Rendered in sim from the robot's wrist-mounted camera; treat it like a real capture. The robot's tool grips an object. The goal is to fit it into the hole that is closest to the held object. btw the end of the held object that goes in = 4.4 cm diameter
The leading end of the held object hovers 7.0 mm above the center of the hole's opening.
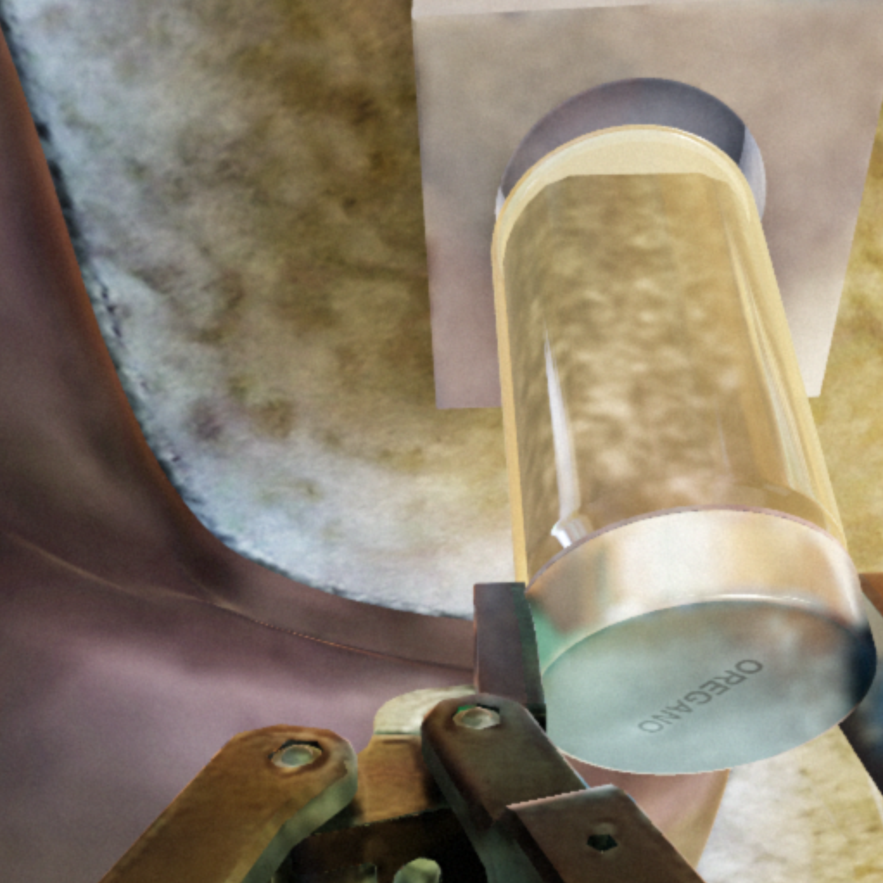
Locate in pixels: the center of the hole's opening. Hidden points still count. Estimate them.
(629, 211)
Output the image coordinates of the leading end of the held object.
(620, 232)
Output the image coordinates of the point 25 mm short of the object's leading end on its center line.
(637, 334)
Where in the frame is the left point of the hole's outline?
(498, 241)
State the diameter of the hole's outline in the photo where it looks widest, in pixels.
276
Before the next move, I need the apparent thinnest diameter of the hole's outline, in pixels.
240
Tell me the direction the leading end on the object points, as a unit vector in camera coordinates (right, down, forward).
[-0.02, -0.82, 0.57]
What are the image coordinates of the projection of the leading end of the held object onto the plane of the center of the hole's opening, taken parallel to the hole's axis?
(617, 211)
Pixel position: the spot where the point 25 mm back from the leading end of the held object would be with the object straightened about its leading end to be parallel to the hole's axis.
(634, 315)
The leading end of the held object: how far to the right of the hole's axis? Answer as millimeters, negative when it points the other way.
-2
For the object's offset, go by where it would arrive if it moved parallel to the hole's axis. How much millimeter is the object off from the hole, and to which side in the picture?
2 mm to the left
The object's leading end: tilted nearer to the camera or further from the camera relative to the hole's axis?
nearer
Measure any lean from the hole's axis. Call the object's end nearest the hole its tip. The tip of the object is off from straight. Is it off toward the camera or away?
toward
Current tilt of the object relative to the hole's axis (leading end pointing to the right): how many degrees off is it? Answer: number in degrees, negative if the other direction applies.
0.0
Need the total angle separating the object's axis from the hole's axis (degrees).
8.7
